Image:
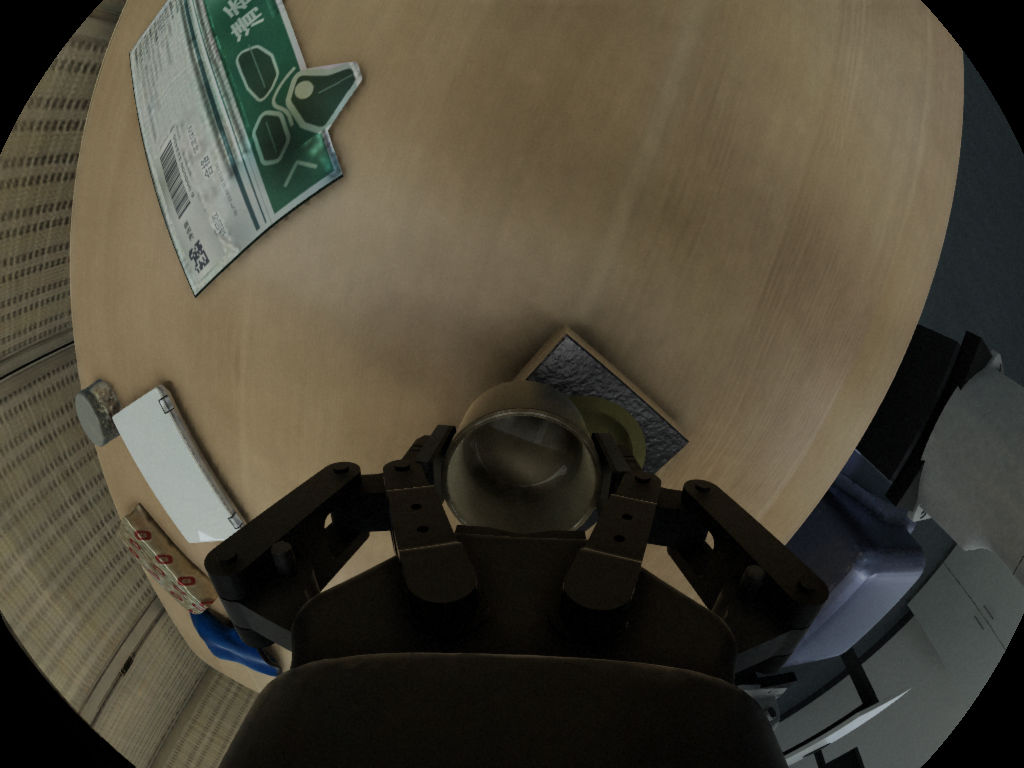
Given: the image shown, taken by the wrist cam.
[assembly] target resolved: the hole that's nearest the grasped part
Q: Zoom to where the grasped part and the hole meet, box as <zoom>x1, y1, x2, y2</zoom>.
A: <zoom>330, 250, 670, 590</zoom>
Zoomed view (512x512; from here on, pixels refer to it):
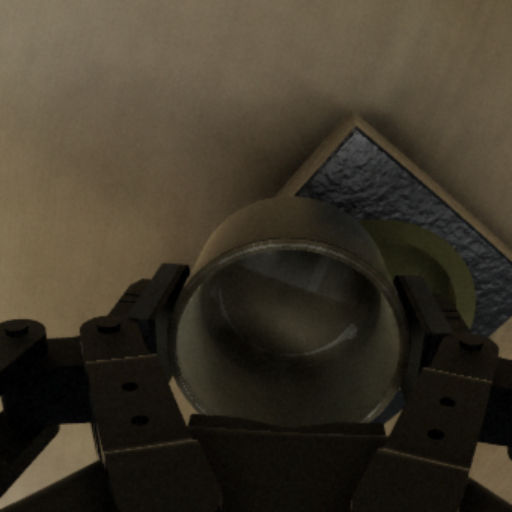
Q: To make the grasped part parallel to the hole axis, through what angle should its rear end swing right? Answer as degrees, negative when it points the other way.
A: -1
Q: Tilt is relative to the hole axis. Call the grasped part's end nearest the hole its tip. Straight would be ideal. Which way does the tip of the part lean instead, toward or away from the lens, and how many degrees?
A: Away from the lens, 7°
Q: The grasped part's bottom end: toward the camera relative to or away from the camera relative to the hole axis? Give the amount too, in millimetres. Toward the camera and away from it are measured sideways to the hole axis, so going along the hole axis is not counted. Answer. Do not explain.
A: toward, 26.1 mm
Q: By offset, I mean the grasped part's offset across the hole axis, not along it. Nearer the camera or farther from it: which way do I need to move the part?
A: Farther from it.
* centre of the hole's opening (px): [372, 315]
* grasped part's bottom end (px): [290, 287]
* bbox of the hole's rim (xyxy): [287, 239, 455, 380]
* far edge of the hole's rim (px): [374, 380]
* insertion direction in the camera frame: [0.05, -0.39, 0.92]
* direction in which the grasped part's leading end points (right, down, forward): [0.04, -0.26, 0.96]
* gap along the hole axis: 20.2 mm
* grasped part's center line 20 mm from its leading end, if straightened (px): [288, 327]
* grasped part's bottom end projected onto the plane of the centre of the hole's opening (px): [292, 254]
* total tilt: 8 deg
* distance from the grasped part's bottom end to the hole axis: 36.0 mm
